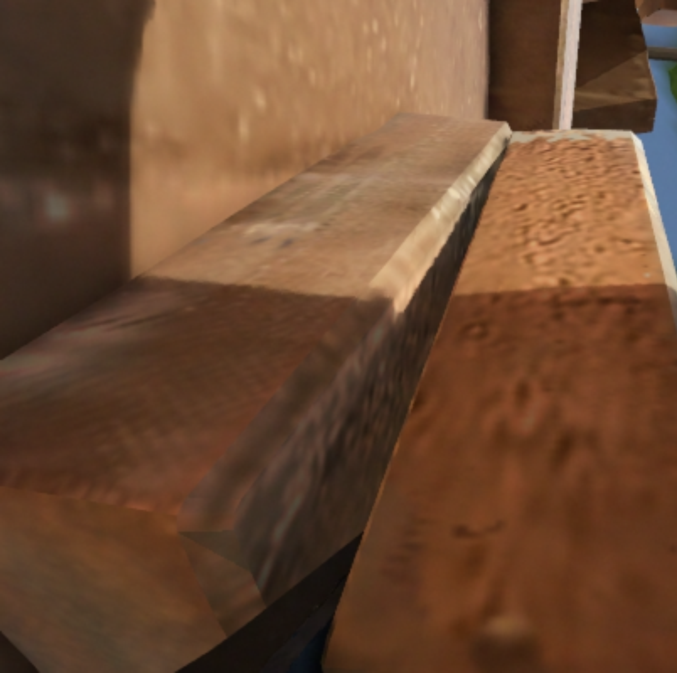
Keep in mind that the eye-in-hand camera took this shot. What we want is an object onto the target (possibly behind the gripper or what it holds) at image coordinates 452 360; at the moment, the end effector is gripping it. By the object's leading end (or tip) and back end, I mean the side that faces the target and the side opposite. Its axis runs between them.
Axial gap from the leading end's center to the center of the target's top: 13.3 mm
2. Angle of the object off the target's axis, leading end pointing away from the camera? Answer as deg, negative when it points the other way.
-1
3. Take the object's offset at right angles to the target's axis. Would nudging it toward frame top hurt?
No
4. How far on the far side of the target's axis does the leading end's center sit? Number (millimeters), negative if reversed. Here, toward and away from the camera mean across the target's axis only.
-5.6
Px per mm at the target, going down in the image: 3.2
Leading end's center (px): (486,392)
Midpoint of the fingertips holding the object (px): (556,551)
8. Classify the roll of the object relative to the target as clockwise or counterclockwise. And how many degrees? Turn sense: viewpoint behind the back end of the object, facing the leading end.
Counterclockwise, 2 deg
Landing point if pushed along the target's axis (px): (443,386)
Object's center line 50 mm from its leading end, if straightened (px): (655,416)
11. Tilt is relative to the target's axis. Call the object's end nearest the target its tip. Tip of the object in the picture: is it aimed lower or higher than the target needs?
lower
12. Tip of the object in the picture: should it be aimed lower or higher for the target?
higher
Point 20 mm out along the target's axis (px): (515,368)
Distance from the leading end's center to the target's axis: 10.0 mm
